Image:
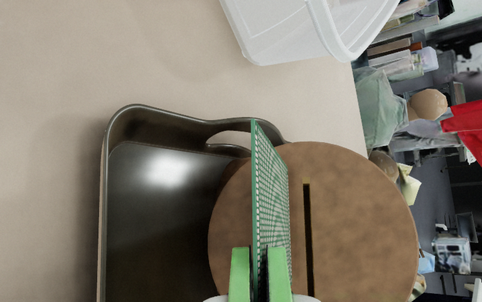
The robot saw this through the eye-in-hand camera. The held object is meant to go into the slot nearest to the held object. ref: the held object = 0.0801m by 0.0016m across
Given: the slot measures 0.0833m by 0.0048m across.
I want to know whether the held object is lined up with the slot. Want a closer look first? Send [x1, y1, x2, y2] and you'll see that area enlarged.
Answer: [170, 32, 440, 302]
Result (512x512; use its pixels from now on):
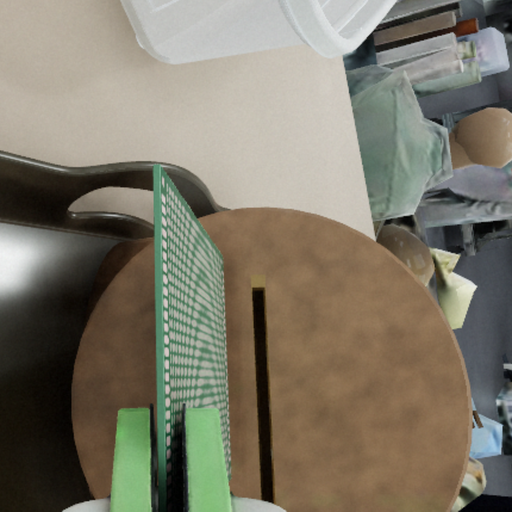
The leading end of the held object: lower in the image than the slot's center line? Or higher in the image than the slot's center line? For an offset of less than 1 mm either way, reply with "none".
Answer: Higher
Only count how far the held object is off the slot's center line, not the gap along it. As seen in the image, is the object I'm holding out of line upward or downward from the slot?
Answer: upward
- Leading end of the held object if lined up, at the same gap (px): x=264, y=401
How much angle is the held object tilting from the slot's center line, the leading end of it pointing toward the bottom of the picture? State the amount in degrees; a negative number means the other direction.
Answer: +2
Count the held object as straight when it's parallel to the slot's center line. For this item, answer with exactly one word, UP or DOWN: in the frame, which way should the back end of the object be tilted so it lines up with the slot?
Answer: DOWN
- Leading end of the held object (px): x=225, y=363
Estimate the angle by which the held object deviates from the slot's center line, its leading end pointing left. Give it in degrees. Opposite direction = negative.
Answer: -5
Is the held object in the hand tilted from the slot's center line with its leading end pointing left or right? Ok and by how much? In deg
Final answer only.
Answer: 5° right
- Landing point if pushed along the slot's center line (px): x=225, y=363
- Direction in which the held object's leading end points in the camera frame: [0.23, 0.21, 0.95]
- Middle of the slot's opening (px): x=263, y=400
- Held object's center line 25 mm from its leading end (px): x=216, y=362
